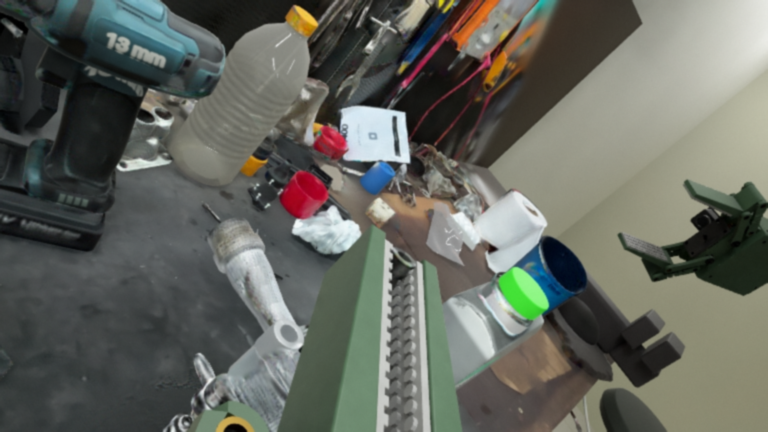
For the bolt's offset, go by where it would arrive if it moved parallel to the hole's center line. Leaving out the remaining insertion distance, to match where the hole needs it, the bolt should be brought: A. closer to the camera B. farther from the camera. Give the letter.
B
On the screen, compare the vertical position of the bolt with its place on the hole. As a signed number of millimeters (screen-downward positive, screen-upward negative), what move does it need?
-8.2 mm
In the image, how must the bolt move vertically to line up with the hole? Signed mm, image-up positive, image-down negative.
+8.2 mm
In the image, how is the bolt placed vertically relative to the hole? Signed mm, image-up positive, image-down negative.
-8.2 mm
